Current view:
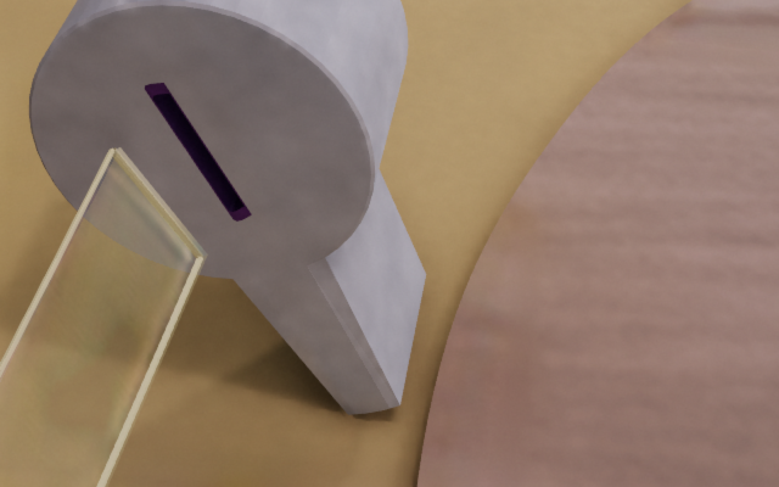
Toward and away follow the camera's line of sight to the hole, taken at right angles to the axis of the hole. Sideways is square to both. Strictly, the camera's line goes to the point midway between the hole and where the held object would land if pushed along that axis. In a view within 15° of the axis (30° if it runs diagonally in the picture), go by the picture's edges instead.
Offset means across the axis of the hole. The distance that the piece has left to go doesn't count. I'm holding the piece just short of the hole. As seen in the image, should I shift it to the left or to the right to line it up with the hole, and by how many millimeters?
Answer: To the right, 3.4 mm
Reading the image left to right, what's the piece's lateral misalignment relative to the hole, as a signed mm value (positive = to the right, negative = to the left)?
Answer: -3.4 mm
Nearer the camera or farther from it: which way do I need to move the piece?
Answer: Nearer the camera.
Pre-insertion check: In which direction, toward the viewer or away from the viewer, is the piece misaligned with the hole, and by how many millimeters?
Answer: Away from the viewer, 8.2 mm
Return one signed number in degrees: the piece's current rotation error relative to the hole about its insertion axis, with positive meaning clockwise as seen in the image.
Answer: -7
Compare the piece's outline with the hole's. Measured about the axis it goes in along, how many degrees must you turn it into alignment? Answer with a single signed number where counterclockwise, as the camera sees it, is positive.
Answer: -7 degrees
